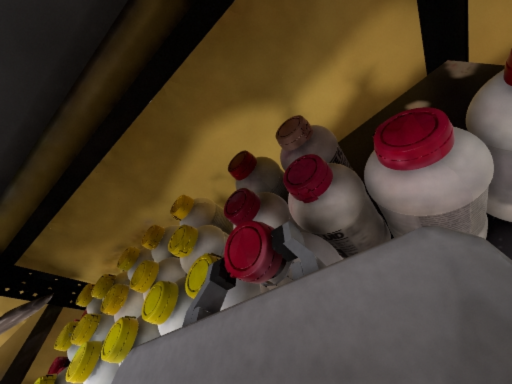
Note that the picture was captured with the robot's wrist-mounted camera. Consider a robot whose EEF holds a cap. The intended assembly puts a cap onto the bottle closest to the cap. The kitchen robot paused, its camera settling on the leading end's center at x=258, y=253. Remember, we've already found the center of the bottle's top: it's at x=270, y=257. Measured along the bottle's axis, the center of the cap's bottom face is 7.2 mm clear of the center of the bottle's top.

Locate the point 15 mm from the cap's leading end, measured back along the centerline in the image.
x=245, y=249
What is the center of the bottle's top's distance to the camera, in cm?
15.8 cm
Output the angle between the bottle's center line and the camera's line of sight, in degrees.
42 degrees
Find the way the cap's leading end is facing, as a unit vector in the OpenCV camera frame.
[0.60, 0.41, 0.68]
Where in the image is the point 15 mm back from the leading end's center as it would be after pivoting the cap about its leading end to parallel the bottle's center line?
x=245, y=245
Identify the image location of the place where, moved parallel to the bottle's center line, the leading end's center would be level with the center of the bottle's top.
x=263, y=256
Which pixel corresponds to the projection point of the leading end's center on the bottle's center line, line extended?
x=264, y=254
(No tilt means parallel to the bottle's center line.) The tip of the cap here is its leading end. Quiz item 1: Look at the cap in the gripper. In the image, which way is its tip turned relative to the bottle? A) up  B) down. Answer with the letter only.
A
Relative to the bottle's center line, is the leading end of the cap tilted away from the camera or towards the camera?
away
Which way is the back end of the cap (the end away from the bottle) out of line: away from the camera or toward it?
Toward it
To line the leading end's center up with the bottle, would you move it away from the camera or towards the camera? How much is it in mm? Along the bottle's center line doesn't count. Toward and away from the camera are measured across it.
towards, 6.8 mm
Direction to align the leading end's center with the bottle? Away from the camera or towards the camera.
towards
